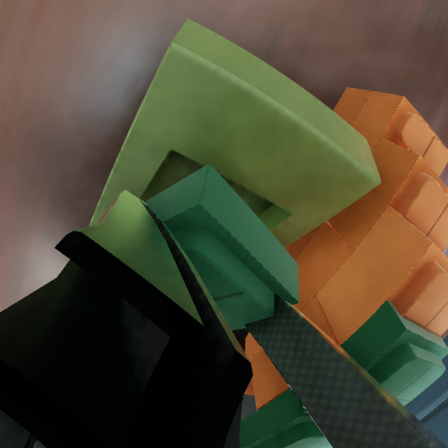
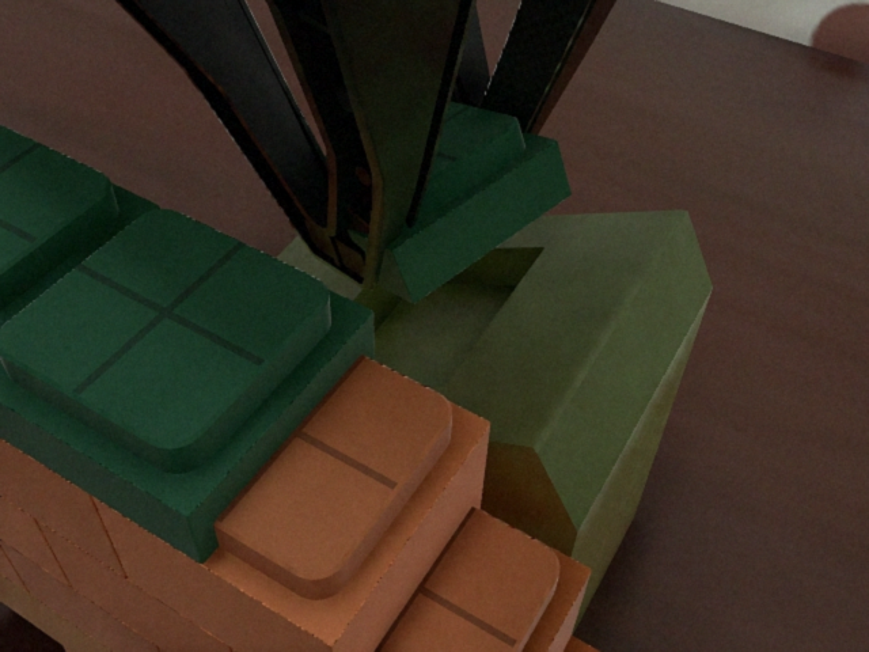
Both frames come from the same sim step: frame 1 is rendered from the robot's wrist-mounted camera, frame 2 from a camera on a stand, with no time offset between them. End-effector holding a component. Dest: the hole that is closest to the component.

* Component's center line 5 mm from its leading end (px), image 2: (426, 195)
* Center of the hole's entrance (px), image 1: (201, 218)

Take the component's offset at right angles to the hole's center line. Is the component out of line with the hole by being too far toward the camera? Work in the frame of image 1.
Yes

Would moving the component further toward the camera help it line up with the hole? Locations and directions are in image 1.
No
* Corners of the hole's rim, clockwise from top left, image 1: (170, 148), (292, 214), (220, 263), (125, 221)
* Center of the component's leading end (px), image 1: (198, 247)
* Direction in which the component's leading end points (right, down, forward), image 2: [0.31, 0.78, 0.55]

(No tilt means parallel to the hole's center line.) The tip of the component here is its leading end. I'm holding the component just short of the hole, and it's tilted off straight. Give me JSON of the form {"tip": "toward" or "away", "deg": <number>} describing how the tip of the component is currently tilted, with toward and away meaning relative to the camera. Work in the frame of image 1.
{"tip": "away", "deg": 6.1}
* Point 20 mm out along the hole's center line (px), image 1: (186, 285)

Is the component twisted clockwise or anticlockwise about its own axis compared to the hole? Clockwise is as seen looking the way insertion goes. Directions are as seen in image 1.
Clockwise

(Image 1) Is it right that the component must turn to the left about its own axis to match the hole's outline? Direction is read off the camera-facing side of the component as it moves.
Yes
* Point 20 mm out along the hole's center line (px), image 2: (365, 215)
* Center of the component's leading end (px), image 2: (435, 222)

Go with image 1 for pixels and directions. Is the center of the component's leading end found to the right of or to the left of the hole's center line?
Right

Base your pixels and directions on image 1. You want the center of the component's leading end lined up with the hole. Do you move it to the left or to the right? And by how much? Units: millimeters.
Left, 0.7 mm
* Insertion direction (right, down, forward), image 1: [0.24, -0.76, 0.60]
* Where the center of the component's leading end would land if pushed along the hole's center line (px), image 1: (209, 192)

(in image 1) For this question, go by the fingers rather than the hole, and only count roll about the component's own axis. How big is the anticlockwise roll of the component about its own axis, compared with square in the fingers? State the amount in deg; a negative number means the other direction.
-9.2
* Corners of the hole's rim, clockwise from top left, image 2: (397, 249), (545, 247), (442, 387), (291, 371)
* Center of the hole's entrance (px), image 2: (417, 309)
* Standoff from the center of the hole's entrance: 15.7 mm
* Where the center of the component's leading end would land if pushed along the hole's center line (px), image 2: (473, 298)
